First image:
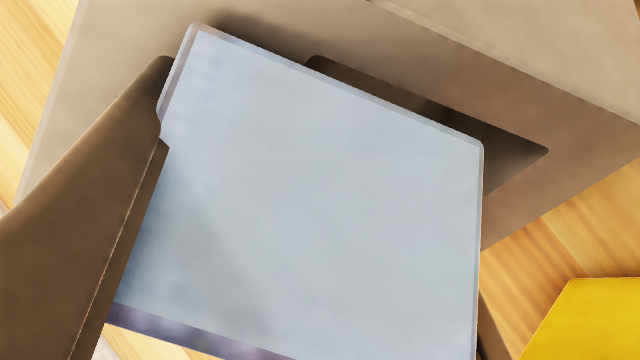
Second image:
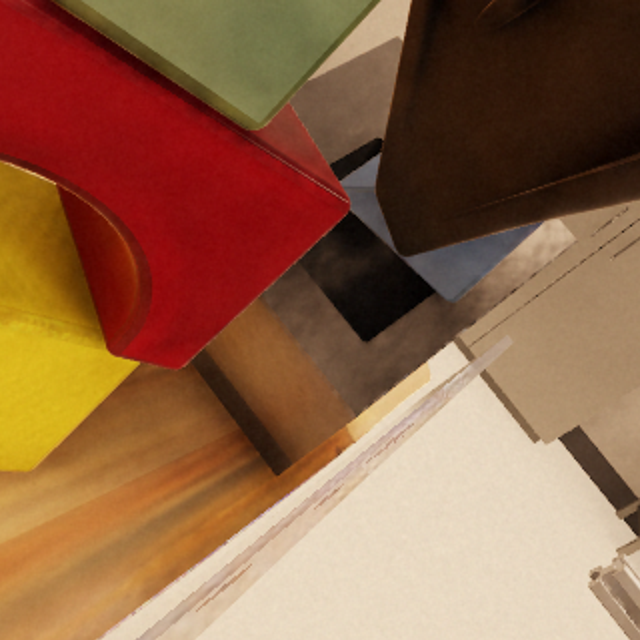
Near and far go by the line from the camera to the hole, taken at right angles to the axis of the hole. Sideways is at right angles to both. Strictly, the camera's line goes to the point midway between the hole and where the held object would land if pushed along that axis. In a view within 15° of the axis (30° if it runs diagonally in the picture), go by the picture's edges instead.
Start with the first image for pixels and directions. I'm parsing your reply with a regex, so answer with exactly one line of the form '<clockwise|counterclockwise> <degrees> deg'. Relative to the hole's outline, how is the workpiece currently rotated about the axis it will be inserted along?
counterclockwise 6 deg
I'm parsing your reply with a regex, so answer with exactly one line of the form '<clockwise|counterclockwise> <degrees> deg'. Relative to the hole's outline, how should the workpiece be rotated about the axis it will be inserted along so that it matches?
clockwise 6 deg
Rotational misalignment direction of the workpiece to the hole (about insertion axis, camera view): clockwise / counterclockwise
counterclockwise
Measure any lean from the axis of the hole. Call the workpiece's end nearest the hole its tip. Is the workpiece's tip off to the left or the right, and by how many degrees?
The right, 8°
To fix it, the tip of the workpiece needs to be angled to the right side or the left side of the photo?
It needs to be angled to the left side.
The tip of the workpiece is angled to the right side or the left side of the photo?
It is angled to the right side.
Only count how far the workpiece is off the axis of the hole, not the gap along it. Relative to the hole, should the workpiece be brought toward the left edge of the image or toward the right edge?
It should be brought toward the right edge.
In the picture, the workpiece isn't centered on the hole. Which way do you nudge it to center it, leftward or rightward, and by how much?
Rightward, 8.2 mm
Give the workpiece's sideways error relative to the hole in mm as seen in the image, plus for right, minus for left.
-8.2 mm
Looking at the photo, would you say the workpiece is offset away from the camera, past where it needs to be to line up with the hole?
No
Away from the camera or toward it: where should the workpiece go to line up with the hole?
Away from it
